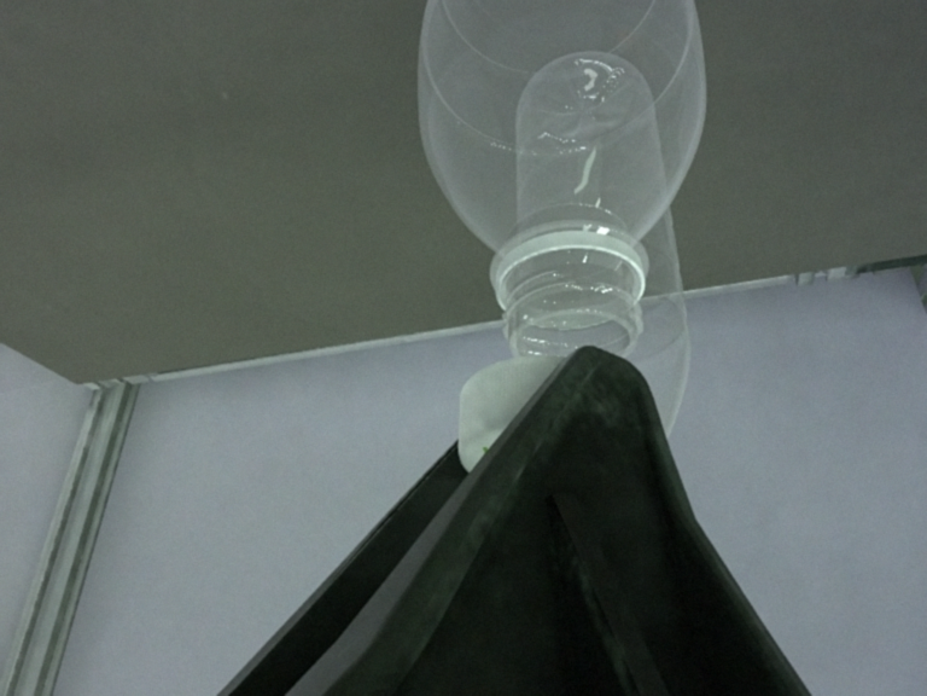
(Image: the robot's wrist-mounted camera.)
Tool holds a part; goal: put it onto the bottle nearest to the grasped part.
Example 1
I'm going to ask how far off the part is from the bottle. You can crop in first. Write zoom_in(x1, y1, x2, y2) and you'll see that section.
zoom_in(320, 180, 690, 550)
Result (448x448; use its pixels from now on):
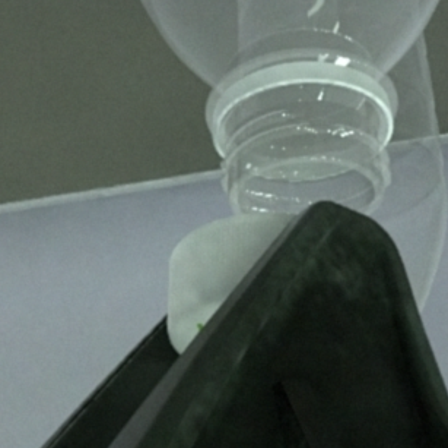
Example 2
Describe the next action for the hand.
Tilt the part's rear end 7 degrees further from the camera, pivoting on its leading end. Move the part 6 mm to the right. Then slide it straight on.
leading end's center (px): x=268, y=268
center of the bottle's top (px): x=305, y=199
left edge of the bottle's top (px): x=227, y=202
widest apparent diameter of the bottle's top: 157 px
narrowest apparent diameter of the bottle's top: 77 px
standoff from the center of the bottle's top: 12 mm
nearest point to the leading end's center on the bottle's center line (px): x=309, y=268
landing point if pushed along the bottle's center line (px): x=266, y=199
